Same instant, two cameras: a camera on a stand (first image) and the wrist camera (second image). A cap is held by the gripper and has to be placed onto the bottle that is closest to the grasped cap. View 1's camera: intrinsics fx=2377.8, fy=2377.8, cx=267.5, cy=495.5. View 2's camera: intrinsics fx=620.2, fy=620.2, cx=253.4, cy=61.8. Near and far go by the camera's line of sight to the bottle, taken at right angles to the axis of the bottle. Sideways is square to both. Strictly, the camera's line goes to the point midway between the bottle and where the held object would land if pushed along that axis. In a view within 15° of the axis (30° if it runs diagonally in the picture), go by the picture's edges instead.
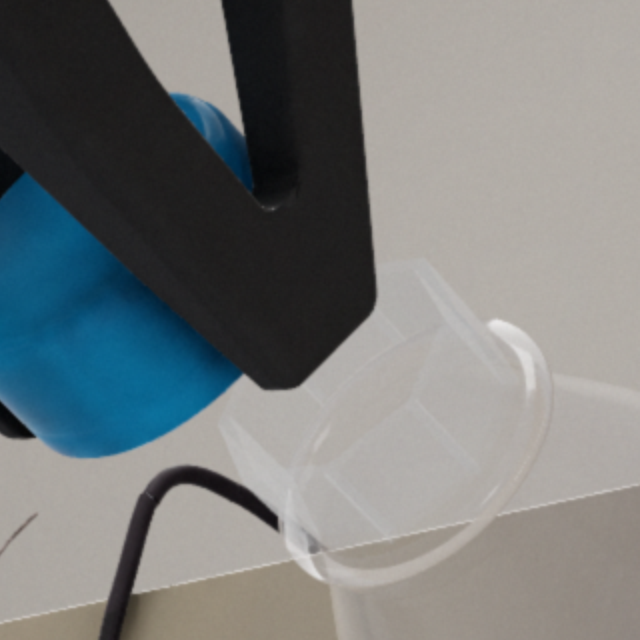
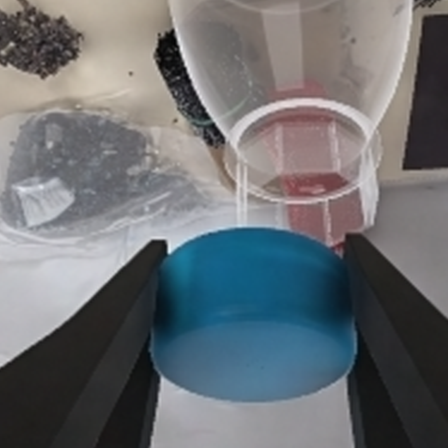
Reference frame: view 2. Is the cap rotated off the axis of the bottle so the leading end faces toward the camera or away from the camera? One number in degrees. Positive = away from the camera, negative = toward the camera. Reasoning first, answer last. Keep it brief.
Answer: If it were straight, the cap would be seen about 62° from end-on
It's seen about 61° from end-on
Its back end leans 62 - 61 = 1° toward the camera, so its leading end points away from the camera
Answer: 1
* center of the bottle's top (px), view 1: (333, 369)
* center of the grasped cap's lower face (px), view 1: (171, 320)
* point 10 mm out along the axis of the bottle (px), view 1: (269, 303)
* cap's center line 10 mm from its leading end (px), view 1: (103, 250)
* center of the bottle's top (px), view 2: (306, 211)
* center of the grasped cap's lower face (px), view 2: (253, 280)
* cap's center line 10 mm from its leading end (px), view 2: (253, 338)
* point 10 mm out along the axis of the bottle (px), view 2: (310, 261)
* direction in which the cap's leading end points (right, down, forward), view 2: [0.00, -0.66, 0.75]
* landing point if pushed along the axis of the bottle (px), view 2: (253, 219)
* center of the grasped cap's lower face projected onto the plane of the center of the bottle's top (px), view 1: (249, 398)

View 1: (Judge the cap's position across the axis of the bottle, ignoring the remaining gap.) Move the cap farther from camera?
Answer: No
